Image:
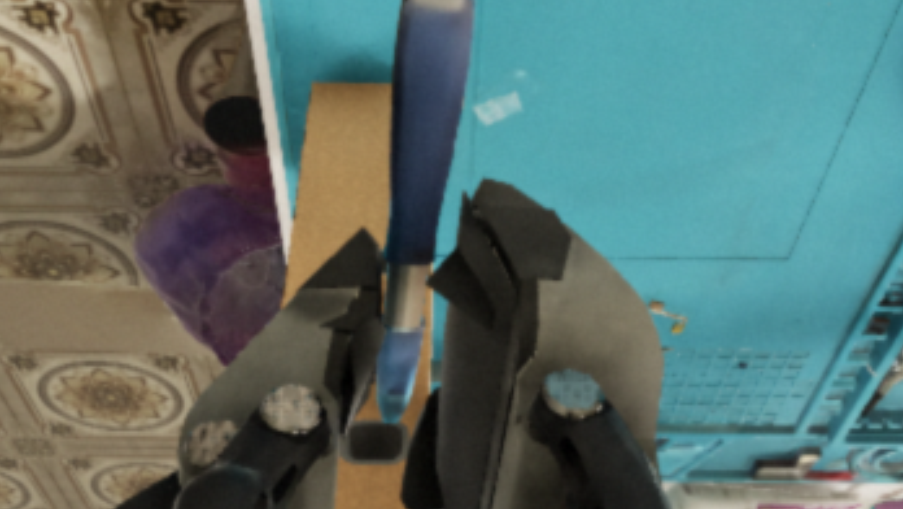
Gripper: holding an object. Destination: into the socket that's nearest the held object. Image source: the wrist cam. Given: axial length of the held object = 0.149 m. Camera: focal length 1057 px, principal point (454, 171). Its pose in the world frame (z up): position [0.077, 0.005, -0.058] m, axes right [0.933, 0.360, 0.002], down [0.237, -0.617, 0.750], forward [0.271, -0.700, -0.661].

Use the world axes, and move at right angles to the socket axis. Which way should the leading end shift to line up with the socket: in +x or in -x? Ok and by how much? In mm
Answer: -x, 4 mm
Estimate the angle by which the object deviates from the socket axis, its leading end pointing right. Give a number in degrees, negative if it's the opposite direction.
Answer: -3
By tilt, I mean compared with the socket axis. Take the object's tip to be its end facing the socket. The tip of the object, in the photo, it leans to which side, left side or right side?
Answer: left
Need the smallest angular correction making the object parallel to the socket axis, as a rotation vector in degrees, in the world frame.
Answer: [-6, -2, 4]
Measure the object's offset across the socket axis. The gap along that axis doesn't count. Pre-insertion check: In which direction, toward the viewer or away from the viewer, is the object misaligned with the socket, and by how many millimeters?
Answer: Away from the viewer, 1 mm
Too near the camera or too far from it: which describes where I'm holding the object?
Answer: Too far from it.
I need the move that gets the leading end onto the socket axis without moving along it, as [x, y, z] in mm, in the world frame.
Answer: [-3.5, -1.3, 1.5]
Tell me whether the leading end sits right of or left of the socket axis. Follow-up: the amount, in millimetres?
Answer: right, 4 mm
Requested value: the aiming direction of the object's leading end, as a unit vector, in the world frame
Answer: [0.27, -0.96, -0.12]
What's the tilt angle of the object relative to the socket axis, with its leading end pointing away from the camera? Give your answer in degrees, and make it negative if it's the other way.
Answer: 7
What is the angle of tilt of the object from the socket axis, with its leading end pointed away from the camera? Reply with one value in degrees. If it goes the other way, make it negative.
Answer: 7
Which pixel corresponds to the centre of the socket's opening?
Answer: (374, 441)
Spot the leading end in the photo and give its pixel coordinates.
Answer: (390, 420)
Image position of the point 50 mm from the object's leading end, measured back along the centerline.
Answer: (402, 318)
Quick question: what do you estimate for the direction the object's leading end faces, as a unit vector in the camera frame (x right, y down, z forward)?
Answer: [-0.09, 0.57, 0.82]
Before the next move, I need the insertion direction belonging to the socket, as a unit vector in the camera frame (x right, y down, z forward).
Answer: [-0.03, 0.66, 0.75]
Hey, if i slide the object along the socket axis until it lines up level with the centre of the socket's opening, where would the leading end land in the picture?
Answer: (391, 435)
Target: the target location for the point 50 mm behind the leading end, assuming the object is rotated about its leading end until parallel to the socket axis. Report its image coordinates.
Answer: (385, 290)
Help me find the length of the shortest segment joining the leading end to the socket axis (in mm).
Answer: 4 mm
